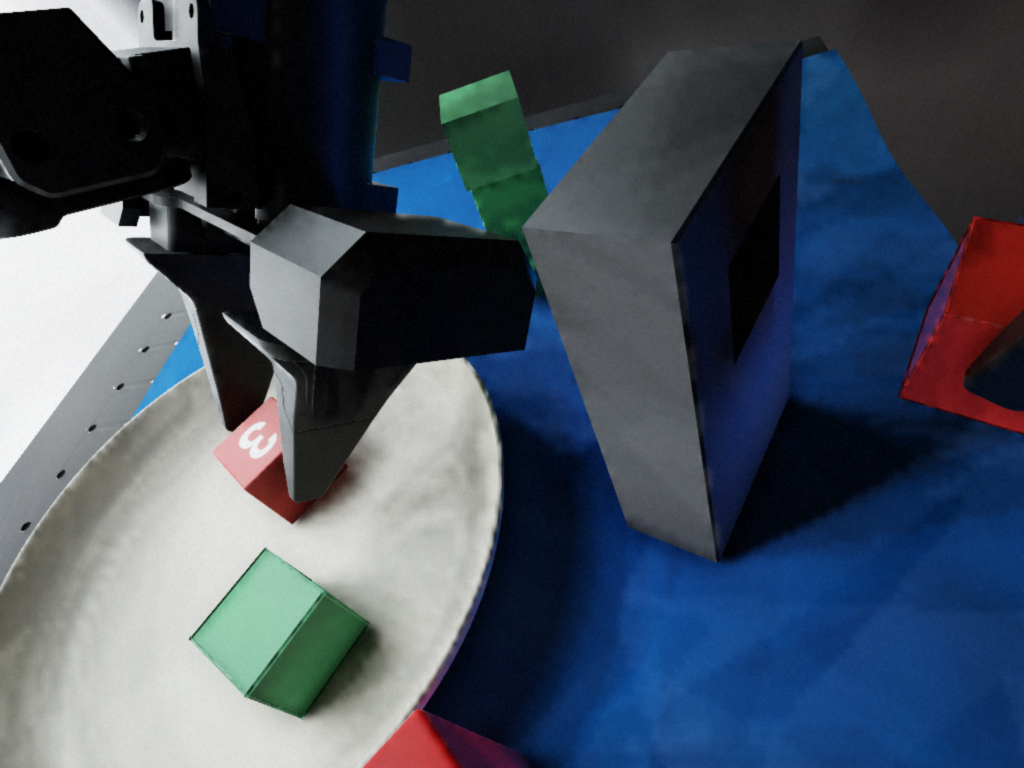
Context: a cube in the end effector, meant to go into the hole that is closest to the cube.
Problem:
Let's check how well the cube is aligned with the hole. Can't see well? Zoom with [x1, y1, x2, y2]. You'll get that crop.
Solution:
[624, 70, 1024, 470]
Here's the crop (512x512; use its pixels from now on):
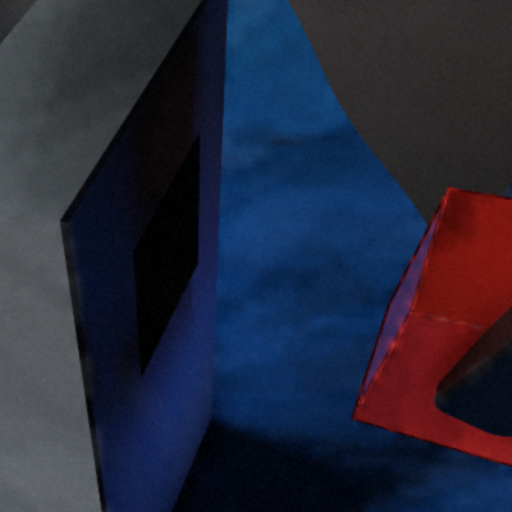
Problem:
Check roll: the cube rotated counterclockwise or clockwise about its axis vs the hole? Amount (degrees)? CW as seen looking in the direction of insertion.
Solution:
Counterclockwise, 0.6°
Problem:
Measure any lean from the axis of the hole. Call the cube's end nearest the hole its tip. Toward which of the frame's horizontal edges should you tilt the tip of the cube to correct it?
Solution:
Toward the bottom edge
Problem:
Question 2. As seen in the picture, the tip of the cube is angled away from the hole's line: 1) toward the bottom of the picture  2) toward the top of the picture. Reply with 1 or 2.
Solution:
2
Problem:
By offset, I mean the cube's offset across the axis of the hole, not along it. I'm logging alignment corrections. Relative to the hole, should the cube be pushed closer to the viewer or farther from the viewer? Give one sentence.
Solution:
It should be pushed closer to the viewer.
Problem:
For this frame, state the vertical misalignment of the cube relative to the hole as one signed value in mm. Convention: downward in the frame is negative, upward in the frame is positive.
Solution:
-3 mm
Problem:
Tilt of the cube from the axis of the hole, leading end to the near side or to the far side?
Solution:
Near side
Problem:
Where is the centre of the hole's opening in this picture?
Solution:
(169, 258)
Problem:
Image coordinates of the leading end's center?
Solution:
(397, 306)
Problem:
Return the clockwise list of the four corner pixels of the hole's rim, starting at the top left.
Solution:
(200, 131), (198, 263), (141, 379), (133, 251)
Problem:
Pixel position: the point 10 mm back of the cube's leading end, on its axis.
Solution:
(468, 323)
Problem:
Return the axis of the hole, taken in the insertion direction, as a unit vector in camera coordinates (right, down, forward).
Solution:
[-0.80, -0.23, 0.56]
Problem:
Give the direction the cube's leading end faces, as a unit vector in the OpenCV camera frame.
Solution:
[-0.83, -0.33, 0.45]
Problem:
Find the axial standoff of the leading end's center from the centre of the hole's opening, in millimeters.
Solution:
33 mm
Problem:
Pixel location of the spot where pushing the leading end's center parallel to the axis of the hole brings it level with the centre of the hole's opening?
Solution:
(195, 279)
